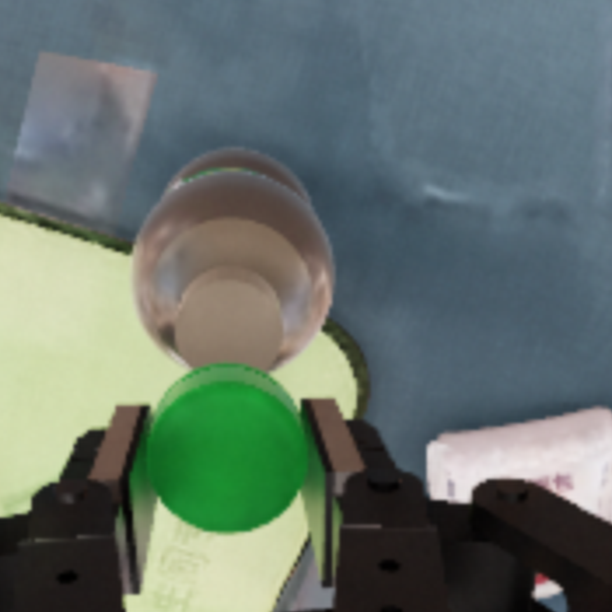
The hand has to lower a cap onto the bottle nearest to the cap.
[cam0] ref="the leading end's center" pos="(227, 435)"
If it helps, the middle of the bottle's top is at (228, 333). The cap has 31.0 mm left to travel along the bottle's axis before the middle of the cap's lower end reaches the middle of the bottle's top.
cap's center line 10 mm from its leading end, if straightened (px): (226, 457)
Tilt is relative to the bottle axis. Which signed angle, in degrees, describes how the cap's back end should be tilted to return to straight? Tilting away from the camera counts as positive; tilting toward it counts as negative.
+9°
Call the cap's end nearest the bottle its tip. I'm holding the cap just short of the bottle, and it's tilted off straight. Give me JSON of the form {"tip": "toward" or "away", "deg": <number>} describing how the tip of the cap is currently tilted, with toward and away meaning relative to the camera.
{"tip": "away", "deg": 9}
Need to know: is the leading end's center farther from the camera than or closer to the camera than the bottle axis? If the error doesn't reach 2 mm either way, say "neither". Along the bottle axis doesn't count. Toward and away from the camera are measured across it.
farther
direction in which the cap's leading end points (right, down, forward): [-0.03, -0.13, 0.99]
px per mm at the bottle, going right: 4.3
